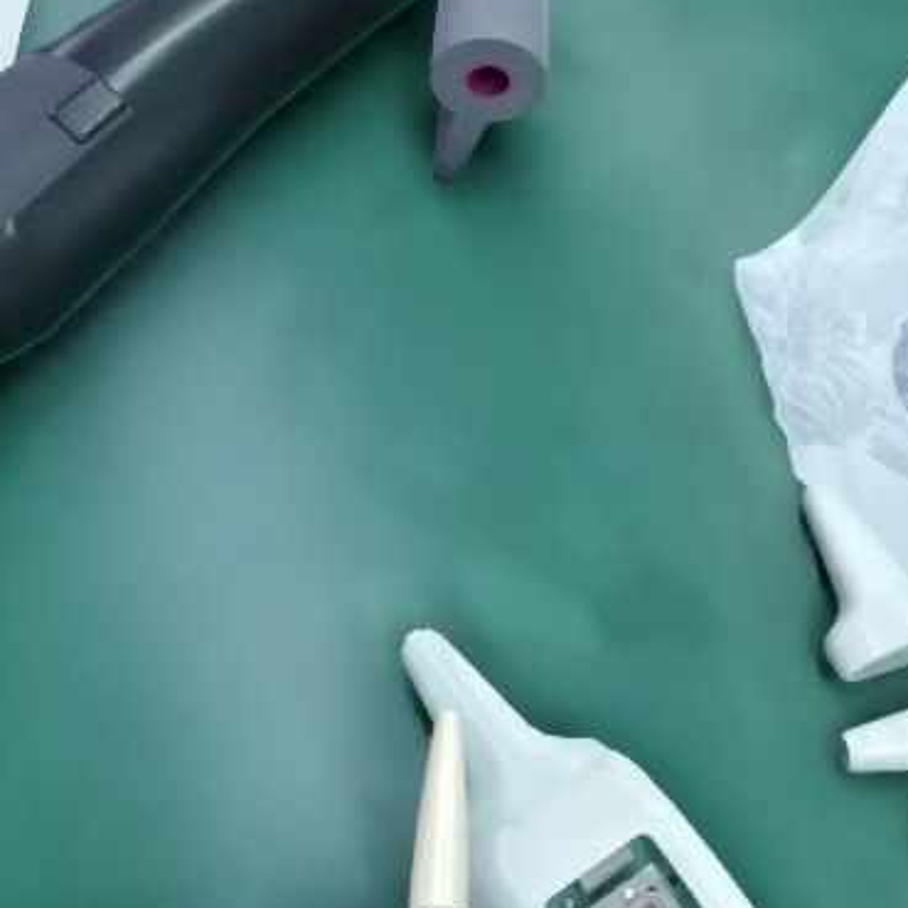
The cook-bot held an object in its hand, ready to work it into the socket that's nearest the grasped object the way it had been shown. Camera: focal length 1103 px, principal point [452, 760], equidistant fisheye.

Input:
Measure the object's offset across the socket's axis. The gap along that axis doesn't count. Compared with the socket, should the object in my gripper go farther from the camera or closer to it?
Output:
It should go farther from the camera.

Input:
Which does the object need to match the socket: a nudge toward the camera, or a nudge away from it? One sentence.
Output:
It needs a nudge away from the camera.

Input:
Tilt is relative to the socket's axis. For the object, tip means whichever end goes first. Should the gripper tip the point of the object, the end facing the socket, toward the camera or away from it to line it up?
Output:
Toward the camera

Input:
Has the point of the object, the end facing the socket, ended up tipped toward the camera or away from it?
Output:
Away from it

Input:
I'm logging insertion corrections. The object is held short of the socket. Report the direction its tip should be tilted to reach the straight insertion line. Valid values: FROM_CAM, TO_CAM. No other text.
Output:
TO_CAM
